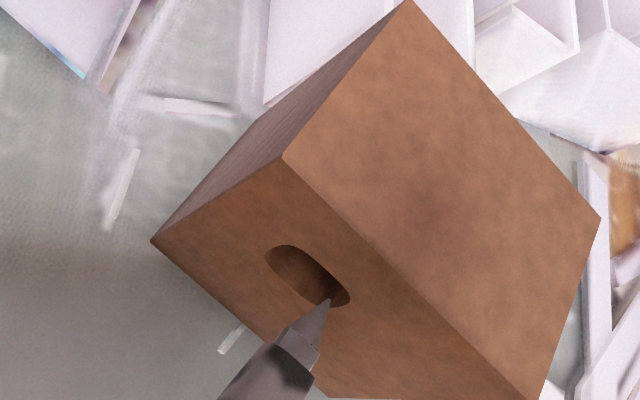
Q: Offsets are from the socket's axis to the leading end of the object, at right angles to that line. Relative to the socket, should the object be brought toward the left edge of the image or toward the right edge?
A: It should be brought toward the left edge.
